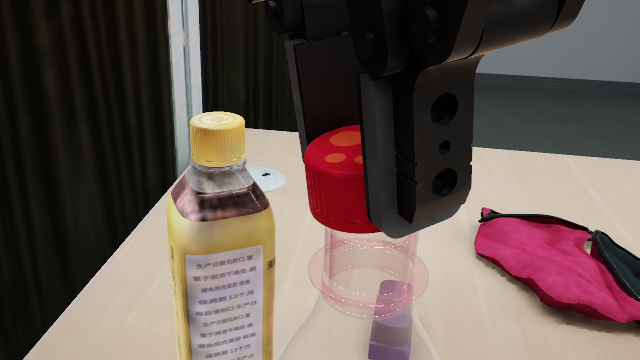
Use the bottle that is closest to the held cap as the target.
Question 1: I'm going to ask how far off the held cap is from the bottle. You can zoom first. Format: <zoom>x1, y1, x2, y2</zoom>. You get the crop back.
<zoom>260, 130, 440, 310</zoom>
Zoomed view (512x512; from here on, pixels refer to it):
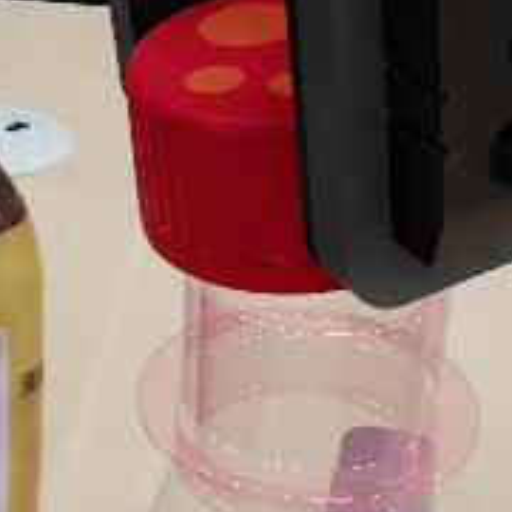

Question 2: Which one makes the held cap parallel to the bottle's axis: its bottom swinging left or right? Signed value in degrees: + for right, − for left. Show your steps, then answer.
Bottom at (302, 203)
10 mm back along its center line: (295, 105)
If it were straight, that would be at (311, 101)
The difference has a component of 16.1 px left
At about 11.5 px/mm, that's 16.1 / 11.5 = 1.4 mm
Its rear end leans asin(1.4 / 10) = 8° that way, so its bottom points right
Answer: -8

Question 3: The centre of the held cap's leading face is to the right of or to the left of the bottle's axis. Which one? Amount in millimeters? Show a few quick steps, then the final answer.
Bottom at (302, 203), bottle at (318, 262)
Gap along the axis ≈ 6.6 mm
Pushed straight on, it lands at (296, 266)
Its miss has a component of 21.2 px left
Scale that way ≈ 10.89 px/mm
Offset = 21.2 / 10.89 = 1.9 mm
Answer: Left, 1.9 mm

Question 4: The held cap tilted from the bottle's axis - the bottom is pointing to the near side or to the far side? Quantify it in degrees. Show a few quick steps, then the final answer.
If it were straight, the held cap would be seen about 63° from end-on
It's seen about 59° from end-on
Its rear end leans 63 - 59 = 4° to the near side, so its bottom points to the far side
Answer: Far side, 4°

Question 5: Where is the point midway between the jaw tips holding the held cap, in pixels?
(327, 106)

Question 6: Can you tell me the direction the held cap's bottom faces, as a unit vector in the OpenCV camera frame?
[0.10, 0.87, 0.48]

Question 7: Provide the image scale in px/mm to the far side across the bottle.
5.2

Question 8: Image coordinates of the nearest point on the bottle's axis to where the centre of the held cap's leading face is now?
(324, 199)
